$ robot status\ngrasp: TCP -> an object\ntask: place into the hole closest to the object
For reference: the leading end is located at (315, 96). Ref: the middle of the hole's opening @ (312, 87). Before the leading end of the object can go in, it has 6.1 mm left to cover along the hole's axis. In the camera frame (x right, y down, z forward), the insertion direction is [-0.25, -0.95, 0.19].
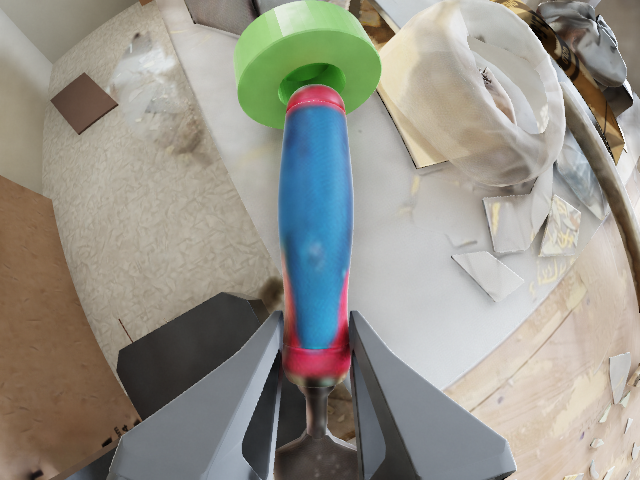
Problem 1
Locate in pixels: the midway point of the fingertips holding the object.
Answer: (316, 322)
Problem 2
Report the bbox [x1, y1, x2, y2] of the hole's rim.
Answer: [278, 62, 345, 109]
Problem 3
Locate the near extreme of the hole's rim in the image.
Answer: (304, 65)
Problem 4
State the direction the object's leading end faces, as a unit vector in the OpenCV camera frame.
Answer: [-0.01, -0.99, 0.15]
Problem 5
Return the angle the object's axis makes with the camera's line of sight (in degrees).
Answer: 52 degrees
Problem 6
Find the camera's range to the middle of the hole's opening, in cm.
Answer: 13.6 cm
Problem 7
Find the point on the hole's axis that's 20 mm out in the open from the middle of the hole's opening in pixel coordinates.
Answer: (323, 120)
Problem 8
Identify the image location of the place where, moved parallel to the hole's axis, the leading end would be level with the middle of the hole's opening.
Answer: (312, 87)
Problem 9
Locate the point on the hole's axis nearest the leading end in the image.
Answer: (315, 97)
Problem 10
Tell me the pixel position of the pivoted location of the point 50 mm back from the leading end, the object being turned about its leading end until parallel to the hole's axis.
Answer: (347, 195)
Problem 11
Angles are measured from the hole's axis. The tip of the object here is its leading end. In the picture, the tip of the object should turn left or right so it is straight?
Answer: left
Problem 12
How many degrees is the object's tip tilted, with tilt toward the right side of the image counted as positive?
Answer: 14°
